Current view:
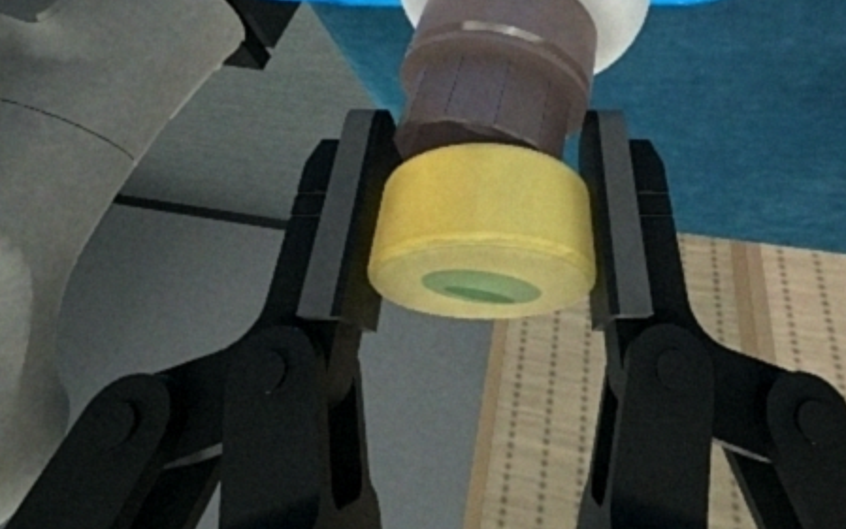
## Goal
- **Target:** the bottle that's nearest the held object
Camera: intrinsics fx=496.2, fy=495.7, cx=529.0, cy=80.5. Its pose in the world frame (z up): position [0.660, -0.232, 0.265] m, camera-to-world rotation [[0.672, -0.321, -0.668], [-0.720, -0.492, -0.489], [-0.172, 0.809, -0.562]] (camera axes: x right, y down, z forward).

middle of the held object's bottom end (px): [488, 196]
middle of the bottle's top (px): [476, 161]
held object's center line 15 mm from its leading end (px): [483, 271]
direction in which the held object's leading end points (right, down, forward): [-0.01, -0.76, 0.65]
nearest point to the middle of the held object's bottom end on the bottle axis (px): [470, 186]
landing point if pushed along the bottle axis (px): [493, 171]
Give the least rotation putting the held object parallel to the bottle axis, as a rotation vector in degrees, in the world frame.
[-3, -11, 0]
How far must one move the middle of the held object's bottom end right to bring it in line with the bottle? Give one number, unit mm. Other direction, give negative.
-3.8
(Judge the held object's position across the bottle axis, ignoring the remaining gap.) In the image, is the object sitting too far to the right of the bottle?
Yes
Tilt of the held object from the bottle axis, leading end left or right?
left
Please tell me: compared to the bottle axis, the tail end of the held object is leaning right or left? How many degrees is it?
right, 9°
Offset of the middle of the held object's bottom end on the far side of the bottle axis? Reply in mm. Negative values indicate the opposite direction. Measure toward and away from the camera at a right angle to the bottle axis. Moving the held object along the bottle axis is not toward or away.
2.9
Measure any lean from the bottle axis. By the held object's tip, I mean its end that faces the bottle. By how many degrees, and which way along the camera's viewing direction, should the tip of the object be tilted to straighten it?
8° toward the camera
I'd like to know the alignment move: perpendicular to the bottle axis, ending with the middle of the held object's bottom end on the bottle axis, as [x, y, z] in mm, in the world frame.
[0.4, 4.8, 0.0]
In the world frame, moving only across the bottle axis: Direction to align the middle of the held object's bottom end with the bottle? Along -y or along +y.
+y
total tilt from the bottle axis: 12°
